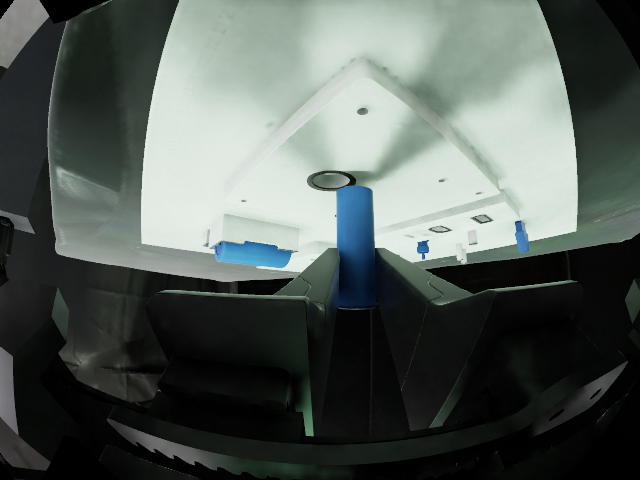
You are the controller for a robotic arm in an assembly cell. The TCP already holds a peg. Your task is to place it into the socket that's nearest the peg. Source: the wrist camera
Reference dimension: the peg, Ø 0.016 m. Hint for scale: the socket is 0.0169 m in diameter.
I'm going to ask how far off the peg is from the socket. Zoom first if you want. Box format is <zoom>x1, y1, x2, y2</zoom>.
<zoom>240, 120, 440, 320</zoom>
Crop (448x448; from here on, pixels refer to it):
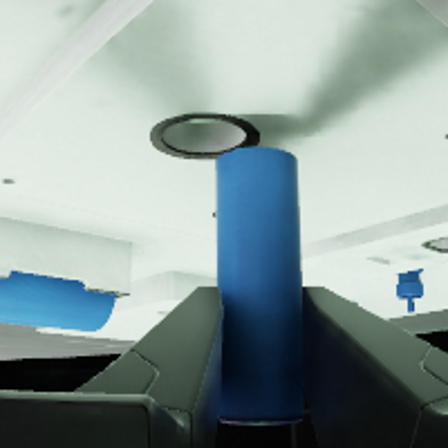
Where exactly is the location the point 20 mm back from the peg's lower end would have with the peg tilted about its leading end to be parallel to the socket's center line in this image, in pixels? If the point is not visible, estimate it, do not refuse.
x=260, y=260
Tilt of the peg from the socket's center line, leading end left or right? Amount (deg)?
0 degrees
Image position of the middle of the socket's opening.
x=203, y=138
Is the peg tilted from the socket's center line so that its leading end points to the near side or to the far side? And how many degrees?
5 degrees to the near side
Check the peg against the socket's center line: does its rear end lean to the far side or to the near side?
Far side
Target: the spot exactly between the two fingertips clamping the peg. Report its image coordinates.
x=250, y=313
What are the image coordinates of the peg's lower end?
x=256, y=159
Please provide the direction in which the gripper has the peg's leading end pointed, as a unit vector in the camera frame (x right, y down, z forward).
[0.00, -0.99, 0.15]
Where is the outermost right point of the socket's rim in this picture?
x=246, y=137
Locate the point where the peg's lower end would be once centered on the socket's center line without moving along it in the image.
x=203, y=166
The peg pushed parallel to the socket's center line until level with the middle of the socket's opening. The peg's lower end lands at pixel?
x=255, y=131
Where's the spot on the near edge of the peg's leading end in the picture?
x=257, y=145
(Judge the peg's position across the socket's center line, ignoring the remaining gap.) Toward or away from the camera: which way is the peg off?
Toward the camera
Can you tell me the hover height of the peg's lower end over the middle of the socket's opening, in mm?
6.1
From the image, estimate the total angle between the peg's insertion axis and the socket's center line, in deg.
5
